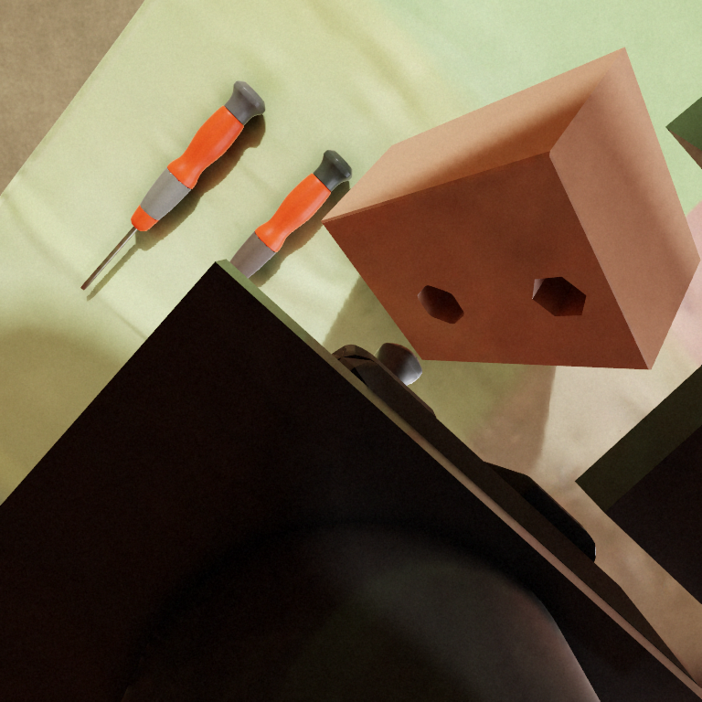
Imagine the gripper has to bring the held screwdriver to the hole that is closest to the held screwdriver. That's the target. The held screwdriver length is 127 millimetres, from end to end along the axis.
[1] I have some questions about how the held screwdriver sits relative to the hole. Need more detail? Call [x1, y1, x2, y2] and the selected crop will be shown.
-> [370, 230, 530, 390]
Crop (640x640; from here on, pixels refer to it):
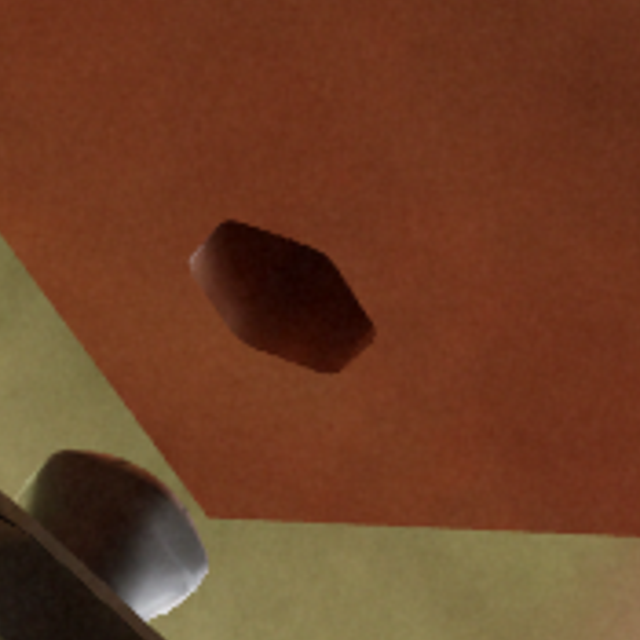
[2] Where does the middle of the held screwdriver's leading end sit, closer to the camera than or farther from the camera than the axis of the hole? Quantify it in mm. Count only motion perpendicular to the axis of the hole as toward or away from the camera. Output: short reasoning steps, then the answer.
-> Leading end at [134, 499], hole at [280, 299]
Gap along the axis ≈ 28.1 mm
Pushed straight in, it lands at [299, 269]
Its miss has a component of 35.3 px closer to the camera
Scale that way ≈ 6.41 px/mm
Offset = 35.3 / 6.41 = 5.5 mm
Final answer: Closer, 5.5 mm
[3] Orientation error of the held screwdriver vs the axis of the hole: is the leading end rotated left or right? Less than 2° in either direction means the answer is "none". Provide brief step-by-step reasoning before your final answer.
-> Leading end at [134, 499]
10 mm back along its center line: [70, 589]
If it were straight, that would be at [69, 589]
The difference has a component of 0.9 px right
At about 12.43 px/mm, that's 0.9 / 12.43 = 0.1 mm
Its back end leans asin(0.1 / 10) = 1° that way, so its leading end points left
Final answer: none
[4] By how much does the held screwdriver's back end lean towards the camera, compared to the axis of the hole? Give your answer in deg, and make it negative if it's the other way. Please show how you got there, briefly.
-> Leading end at [134, 499]
10 mm back along its center line: [70, 589]
If it were straight, that would be at [69, 589]
The difference has a component of 0.3 px closer to the camera
At about 5.14 px/mm, that's 0.3 / 5.14 = 0.1 mm
Its back end leans asin(0.1 / 10) = 1° that way, so its leading end points farther from the camera
Final answer: 1
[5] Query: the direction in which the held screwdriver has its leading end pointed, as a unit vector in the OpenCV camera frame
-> [0.55, -0.72, 0.42]
